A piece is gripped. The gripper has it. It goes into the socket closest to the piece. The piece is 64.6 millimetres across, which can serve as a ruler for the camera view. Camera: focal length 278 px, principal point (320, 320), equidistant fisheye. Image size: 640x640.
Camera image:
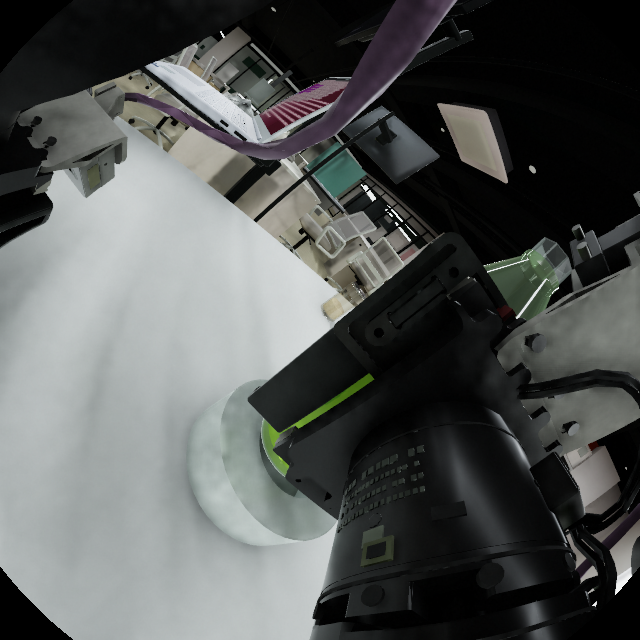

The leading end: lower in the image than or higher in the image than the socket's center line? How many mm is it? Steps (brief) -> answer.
Leading end at (293, 445), socket at (293, 455)
Gap along the axis ≈ 3.9 mm
Pushed straight in, it lands at (289, 447)
Its miss has a component of 9.1 px up in the image
Scale that way ≈ 1.35 px/mm
Offset = 9.1 / 1.35 = 6.7 mm
Final answer: Higher, 6.7 mm

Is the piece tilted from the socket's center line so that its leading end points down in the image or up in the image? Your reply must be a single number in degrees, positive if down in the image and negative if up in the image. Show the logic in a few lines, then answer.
Leading end at (293, 445)
50 mm back along its center line: (347, 415)
If it were straight, that would be at (350, 418)
The difference has a component of 4.5 px up in the image
At about 1.55 px/mm, that's 4.5 / 1.55 = 2.9 mm
Its back end leans asin(2.9 / 50) = 3° that way, so its leading end points down in the image
Final answer: 3

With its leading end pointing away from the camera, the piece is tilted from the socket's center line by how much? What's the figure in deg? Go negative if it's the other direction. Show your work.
Leading end at (293, 445)
50 mm back along its center line: (347, 415)
If it were straight, that would be at (350, 418)
The difference has a component of 1.4 px toward the camera
At about 0.66 px/mm, that's 1.4 / 0.66 = 2.1 mm
Its back end leans asin(2.1 / 50) = 2° that way, so its leading end points away from the camera
Final answer: 2

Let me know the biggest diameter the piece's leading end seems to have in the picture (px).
82 px

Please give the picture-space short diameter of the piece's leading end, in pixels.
52 px

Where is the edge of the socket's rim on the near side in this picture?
(265, 467)

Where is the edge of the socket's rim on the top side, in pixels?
(275, 415)

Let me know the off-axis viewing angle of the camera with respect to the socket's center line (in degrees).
52°

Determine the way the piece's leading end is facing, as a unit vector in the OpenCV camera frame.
[-0.72, 0.60, 0.34]

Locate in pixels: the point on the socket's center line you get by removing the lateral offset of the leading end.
(297, 453)

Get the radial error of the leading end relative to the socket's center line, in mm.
6.8 mm
